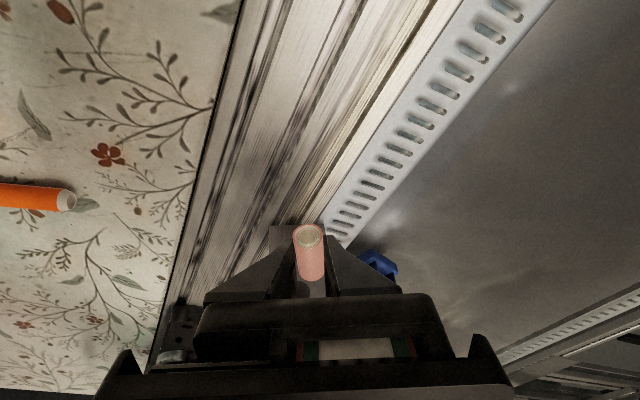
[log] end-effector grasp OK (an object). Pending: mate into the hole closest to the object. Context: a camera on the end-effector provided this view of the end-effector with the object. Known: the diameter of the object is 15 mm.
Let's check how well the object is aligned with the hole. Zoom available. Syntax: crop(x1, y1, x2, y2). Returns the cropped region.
crop(230, 220, 370, 360)
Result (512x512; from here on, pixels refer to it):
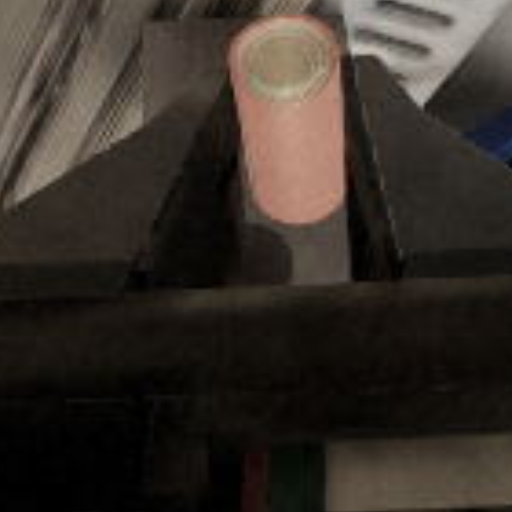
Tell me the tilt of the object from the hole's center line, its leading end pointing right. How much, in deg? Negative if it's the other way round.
+7.0
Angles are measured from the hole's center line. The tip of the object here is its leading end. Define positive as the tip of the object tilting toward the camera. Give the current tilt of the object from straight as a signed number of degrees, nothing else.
-6.8
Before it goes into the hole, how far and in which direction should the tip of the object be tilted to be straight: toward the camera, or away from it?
6.8° toward the camera
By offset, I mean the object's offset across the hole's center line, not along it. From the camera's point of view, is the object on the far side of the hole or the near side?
The near side
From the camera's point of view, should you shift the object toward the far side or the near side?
The far side
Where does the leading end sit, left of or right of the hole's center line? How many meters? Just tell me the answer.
Right, 0.0074 m
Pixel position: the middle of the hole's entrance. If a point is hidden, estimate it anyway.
[244, 265]
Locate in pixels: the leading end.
[299, 179]
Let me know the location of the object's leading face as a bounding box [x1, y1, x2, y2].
[251, 136, 347, 224]
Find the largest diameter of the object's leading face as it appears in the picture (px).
96 px
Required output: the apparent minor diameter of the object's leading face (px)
87 px
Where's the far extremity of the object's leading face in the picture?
[302, 136]
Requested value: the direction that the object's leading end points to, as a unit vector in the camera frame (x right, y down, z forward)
[0.04, 0.63, 0.78]
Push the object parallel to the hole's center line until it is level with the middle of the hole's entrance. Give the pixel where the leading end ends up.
[286, 276]
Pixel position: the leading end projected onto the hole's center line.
[252, 167]
